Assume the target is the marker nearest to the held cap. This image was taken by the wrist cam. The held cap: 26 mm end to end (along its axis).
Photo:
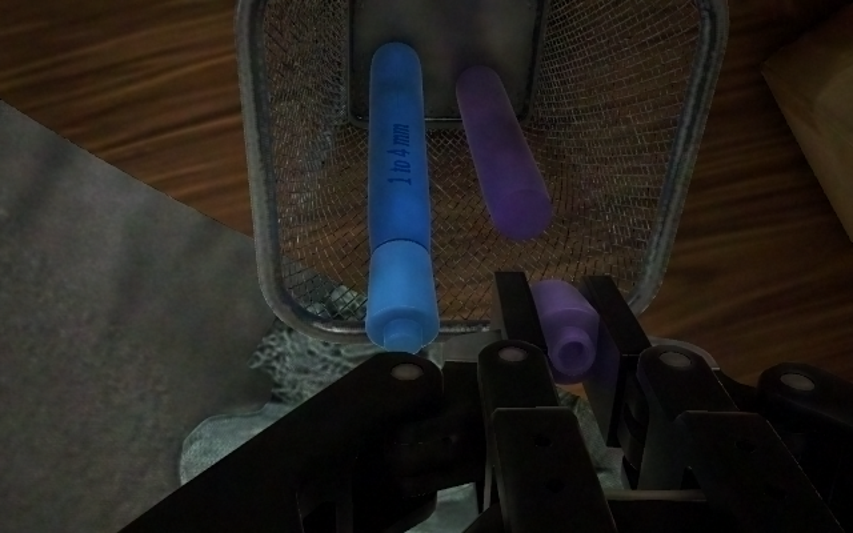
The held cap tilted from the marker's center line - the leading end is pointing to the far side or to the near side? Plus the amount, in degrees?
17 degrees to the far side
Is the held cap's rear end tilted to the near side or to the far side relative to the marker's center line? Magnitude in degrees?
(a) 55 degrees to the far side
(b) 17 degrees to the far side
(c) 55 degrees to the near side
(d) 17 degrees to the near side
d
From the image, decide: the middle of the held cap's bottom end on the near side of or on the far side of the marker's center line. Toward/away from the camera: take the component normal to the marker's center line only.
Far side
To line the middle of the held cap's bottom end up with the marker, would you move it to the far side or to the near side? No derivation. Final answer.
Near side
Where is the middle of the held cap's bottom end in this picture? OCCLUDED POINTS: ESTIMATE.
[550, 310]
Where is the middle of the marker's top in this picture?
[523, 215]
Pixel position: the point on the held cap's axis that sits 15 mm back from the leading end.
[562, 335]
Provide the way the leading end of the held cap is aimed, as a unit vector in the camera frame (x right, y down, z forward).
[-0.01, -0.30, 0.95]
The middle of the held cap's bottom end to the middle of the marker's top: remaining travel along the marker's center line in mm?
28.5 mm
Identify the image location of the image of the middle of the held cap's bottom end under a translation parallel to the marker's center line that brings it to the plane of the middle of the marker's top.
[529, 244]
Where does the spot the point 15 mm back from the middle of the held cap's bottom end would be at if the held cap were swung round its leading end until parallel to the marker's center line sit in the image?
[563, 352]
